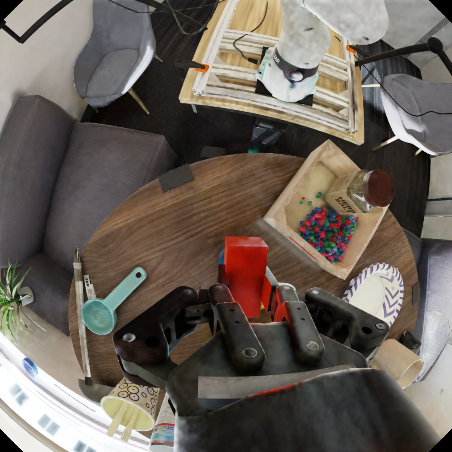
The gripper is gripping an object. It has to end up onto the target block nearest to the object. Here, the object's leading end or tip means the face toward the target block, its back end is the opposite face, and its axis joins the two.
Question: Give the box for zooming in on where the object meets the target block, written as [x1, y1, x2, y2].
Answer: [190, 230, 290, 330]
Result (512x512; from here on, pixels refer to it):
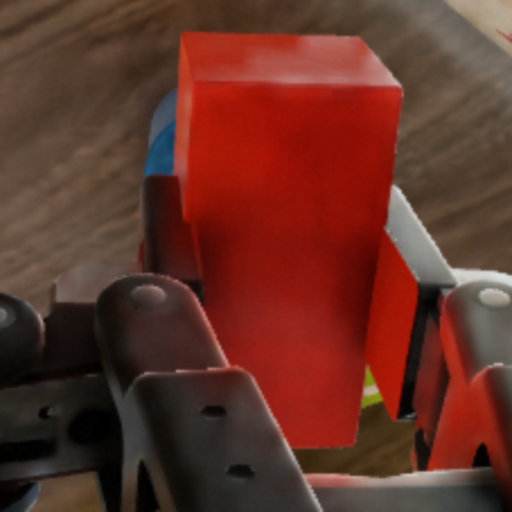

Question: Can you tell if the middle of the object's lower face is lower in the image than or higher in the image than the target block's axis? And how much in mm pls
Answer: higher, 8.4 mm

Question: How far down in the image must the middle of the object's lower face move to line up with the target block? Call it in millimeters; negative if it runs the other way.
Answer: 8.4

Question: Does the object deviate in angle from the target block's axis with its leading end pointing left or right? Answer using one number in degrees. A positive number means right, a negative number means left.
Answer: -3.9

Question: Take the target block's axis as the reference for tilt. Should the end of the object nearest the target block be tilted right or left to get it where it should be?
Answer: right

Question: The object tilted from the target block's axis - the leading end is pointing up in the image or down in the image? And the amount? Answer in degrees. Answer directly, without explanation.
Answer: up, 9.5°

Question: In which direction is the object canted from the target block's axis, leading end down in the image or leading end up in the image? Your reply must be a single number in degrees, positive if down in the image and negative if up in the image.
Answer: -9.5

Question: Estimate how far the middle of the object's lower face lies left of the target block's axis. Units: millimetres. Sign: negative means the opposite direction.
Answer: -6.6

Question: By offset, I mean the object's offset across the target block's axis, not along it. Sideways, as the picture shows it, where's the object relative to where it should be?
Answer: Too far right

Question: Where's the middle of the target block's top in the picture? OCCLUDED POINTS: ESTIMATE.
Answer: (208, 175)

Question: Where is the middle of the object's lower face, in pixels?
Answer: (257, 203)

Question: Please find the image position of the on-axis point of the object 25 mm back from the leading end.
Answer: (280, 270)

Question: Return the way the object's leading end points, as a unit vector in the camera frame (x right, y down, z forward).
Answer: [-0.07, -0.20, 0.98]
